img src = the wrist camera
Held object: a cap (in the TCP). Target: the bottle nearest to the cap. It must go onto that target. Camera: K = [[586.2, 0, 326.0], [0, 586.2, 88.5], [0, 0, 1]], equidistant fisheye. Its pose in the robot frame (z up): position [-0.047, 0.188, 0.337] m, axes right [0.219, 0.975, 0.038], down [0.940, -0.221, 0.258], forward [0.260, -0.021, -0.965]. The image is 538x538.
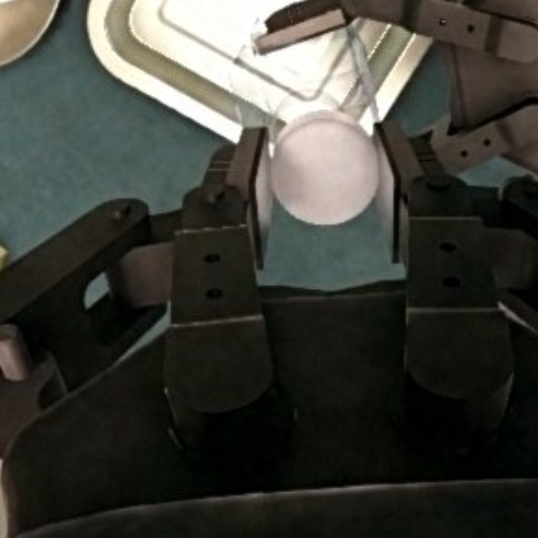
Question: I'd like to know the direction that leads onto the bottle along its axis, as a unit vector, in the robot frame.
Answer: [0.00, 0.00, -1.00]
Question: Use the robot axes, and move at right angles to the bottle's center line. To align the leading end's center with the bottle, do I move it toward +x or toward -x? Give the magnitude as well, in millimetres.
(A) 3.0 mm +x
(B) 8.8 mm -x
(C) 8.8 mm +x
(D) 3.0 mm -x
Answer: D
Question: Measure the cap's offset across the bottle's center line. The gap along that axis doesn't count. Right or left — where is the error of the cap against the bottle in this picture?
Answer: Right
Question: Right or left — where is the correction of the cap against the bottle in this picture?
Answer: Left
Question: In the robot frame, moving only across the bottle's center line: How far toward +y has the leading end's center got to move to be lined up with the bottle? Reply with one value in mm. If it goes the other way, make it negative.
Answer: -3.4
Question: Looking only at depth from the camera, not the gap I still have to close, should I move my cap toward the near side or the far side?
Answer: Toward the near side.
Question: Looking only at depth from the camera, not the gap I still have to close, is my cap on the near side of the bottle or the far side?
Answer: It's on the far side.
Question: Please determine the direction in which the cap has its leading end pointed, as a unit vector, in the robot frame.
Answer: [0.14, -0.02, -0.99]
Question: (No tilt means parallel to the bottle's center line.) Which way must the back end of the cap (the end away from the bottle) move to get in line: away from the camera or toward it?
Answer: Away from the camera
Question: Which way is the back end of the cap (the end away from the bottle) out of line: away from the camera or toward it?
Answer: Toward it
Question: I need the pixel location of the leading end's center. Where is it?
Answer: (323, 159)
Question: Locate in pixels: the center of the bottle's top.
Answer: (308, 121)
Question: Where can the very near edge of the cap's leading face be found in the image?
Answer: (320, 108)
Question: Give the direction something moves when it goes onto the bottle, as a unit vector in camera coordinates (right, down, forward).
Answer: [-0.04, -0.26, 0.97]
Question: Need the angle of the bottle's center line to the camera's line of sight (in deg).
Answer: 18 degrees
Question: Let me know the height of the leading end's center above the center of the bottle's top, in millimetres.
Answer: 28.2 mm
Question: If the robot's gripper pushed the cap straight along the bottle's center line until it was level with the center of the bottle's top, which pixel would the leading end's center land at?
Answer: (321, 128)
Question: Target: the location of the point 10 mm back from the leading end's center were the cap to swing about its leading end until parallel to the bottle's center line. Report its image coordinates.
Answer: (325, 173)
